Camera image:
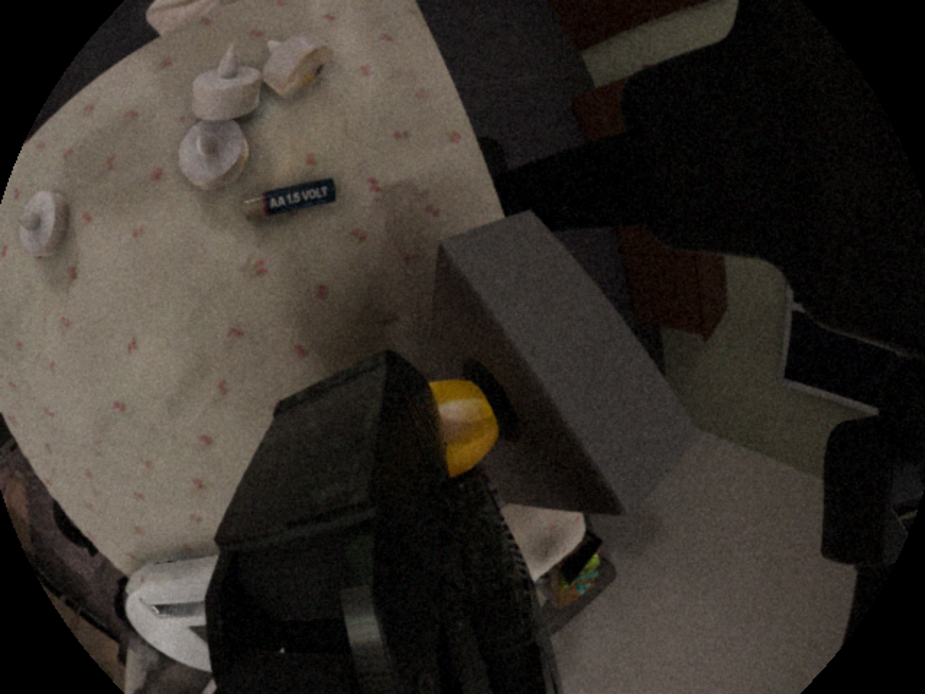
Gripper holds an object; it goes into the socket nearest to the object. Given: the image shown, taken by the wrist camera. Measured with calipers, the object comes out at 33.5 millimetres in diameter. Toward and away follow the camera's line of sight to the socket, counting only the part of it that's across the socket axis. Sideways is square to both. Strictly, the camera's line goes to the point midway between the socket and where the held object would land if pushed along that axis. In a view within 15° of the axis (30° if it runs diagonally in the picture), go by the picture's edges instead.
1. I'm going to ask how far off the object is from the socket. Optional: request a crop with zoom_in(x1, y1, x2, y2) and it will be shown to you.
zoom_in(400, 270, 610, 480)
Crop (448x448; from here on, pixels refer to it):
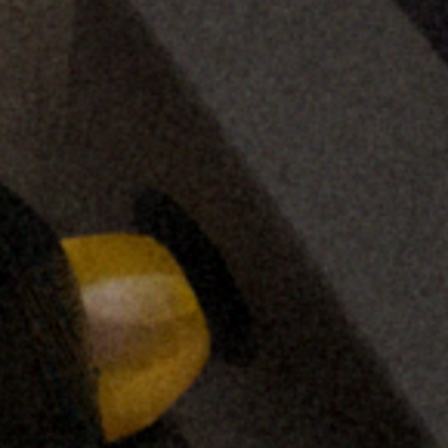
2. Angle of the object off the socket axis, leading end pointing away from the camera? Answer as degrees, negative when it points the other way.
-18
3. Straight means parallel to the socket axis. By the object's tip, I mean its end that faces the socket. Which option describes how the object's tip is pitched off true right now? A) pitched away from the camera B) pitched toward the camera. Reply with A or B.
B
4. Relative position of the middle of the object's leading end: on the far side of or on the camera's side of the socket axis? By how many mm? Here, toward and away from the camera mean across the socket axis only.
Camera's side, 10 mm
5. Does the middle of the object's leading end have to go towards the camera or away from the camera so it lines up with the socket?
Away
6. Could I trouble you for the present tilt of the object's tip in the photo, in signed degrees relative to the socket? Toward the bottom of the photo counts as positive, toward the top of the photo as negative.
+6°
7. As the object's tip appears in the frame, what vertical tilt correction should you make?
Tip tilted up
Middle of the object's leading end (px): [192, 291]
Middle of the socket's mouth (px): [190, 280]
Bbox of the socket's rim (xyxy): [132, 186, 256, 368]
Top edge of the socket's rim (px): [135, 191]
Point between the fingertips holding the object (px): [60, 328]
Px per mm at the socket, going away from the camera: 1.8
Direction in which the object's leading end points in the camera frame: [0.90, -0.43, 0.01]
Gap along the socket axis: 4 mm
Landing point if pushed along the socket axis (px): [212, 279]
